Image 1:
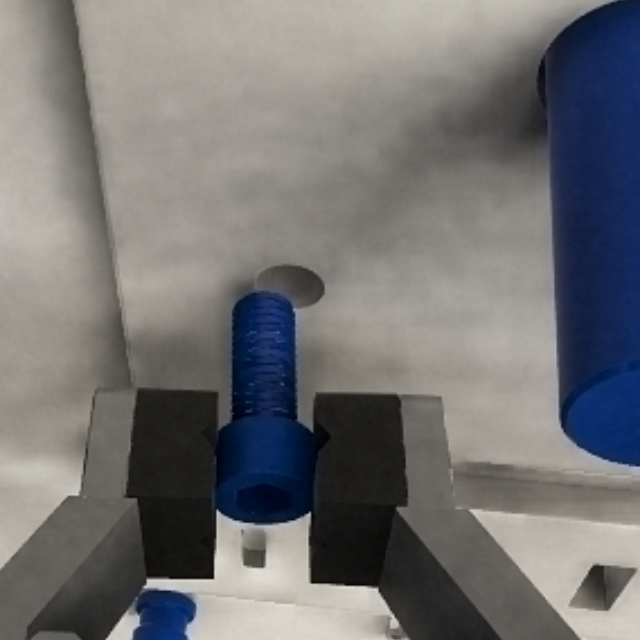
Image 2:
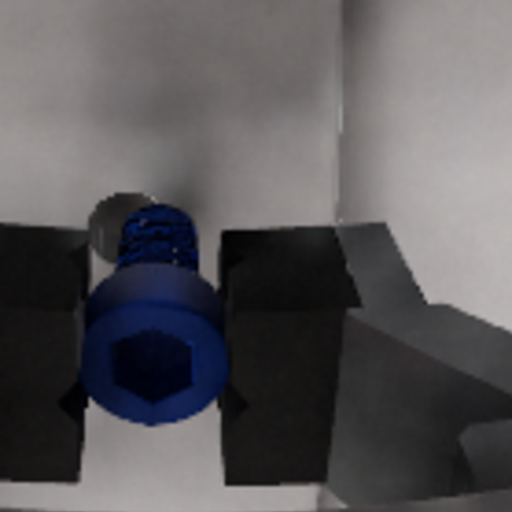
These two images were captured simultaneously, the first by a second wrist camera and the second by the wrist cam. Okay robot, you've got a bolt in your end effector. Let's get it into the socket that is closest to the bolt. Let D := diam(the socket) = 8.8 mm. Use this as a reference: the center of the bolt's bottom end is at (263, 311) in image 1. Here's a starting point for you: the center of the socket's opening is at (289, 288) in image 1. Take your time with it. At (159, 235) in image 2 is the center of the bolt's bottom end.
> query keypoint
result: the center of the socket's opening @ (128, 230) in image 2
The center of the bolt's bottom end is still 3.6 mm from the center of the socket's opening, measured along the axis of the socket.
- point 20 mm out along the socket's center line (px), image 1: (274, 416)
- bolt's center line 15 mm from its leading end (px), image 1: (264, 406)
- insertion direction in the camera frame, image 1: [0.15, -0.84, 0.52]
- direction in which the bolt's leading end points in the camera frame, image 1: [0.05, -0.84, 0.54]
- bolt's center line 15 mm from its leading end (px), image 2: (156, 296)
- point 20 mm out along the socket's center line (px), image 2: (142, 307)
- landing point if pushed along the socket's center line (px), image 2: (156, 223)
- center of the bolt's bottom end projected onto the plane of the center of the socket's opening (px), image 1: (266, 289)
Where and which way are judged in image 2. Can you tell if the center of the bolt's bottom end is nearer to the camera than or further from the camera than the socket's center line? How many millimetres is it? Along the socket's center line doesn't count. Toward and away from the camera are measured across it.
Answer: nearer, 0.1 mm
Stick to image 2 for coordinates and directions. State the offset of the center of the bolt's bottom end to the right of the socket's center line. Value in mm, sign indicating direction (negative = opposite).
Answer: 3.1
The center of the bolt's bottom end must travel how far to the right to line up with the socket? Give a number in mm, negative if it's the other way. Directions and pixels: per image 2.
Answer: -3.1
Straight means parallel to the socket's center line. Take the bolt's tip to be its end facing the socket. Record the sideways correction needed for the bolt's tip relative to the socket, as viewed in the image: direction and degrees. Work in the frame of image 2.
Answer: Left, 6°
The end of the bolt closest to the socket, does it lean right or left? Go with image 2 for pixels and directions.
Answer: It leans right.
